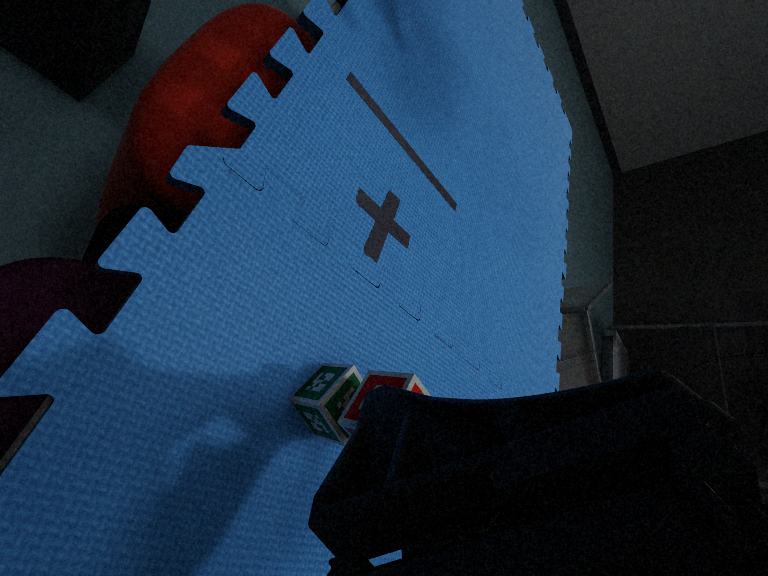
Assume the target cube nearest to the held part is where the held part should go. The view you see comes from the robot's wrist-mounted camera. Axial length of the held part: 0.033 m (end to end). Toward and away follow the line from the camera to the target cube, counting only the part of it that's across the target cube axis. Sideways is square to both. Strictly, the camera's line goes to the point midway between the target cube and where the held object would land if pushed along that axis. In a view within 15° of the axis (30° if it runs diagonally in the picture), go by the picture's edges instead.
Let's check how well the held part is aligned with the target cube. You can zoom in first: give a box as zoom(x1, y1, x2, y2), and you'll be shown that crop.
zoom(280, 300, 460, 480)
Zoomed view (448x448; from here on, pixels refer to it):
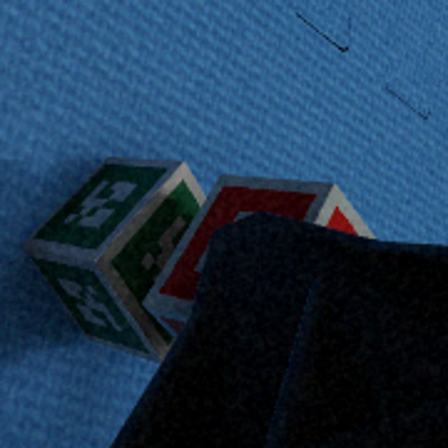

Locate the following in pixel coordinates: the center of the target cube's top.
[175, 260]

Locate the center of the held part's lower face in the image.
[224, 280]

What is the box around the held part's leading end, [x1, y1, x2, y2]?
[140, 173, 293, 391]

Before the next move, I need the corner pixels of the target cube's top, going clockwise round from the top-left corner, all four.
[184, 159], [245, 258], [165, 367], [93, 262]

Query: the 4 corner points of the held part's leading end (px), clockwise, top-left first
[220, 173], [293, 261], [227, 391], [140, 304]

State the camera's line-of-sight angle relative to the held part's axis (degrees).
44.9 degrees

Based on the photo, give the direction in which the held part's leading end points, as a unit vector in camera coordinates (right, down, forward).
[-0.72, 0.11, 0.68]

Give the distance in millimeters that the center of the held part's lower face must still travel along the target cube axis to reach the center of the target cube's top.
18 mm

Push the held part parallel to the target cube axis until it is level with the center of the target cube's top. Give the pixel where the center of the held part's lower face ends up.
[172, 270]

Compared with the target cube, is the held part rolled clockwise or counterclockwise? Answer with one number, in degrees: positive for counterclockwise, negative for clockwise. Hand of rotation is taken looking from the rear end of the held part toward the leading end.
9.2

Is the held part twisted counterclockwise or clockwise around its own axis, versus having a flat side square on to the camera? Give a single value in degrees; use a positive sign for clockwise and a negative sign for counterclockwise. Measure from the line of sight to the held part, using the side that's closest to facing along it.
26.1

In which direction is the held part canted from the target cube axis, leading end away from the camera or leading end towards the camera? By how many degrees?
towards, 0.5 degrees

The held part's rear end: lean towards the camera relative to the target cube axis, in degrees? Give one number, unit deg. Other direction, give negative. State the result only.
-0.5

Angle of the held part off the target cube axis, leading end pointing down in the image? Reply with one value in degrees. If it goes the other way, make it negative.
-0.1
